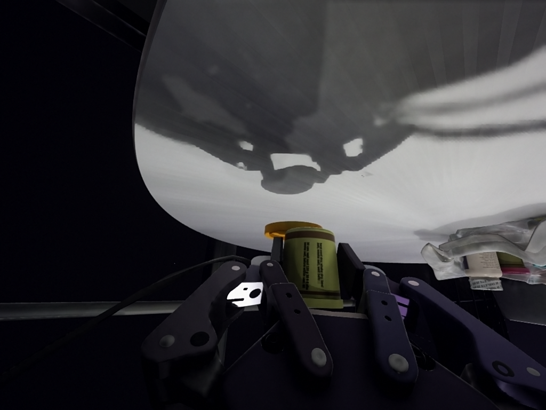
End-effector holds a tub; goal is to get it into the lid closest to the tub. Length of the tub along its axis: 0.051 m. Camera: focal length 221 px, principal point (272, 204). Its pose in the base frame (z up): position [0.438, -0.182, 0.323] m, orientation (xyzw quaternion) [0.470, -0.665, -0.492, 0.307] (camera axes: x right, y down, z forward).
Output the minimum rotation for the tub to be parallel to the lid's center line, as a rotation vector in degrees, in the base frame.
[0, -2, 0]
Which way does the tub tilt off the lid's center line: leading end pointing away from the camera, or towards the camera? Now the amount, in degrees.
2° away
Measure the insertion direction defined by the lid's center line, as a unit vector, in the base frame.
[0.00, 0.00, -1.00]
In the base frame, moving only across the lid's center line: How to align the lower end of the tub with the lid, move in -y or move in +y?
+y
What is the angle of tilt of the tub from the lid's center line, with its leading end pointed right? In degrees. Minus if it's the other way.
0
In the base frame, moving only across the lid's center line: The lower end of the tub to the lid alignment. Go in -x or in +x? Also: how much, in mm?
Unclear from this view: probably between 23.0 mm -x and 12.0 mm -x. A closer look or another angle would help.
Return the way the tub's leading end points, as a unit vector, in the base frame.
[-0.03, 0.00, -1.00]
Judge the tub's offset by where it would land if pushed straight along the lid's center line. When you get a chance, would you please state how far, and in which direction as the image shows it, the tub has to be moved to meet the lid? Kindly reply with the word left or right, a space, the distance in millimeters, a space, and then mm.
left 13.1 mm
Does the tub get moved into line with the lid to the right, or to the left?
left
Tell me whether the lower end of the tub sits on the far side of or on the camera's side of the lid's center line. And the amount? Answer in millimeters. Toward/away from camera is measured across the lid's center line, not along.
Hard to tell from this view: somewhere between 32.0 mm to the camera's side and 14.0 mm to the camera's side. I'd look again from closer, or from another side.
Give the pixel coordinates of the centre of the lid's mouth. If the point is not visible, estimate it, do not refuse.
(293, 236)
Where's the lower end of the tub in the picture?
(309, 233)
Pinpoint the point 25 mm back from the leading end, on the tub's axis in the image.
(309, 266)
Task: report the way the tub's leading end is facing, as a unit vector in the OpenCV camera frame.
[0.07, -0.93, 0.36]
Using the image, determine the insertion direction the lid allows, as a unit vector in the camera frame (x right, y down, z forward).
[0.05, -0.94, 0.33]
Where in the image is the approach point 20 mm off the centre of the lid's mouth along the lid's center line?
(292, 260)
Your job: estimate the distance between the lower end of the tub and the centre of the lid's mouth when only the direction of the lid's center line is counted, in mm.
0.8
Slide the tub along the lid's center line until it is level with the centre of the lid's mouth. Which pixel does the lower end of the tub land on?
(309, 232)
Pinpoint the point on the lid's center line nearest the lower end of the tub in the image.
(293, 237)
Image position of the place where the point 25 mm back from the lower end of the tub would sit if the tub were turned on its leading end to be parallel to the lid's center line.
(309, 266)
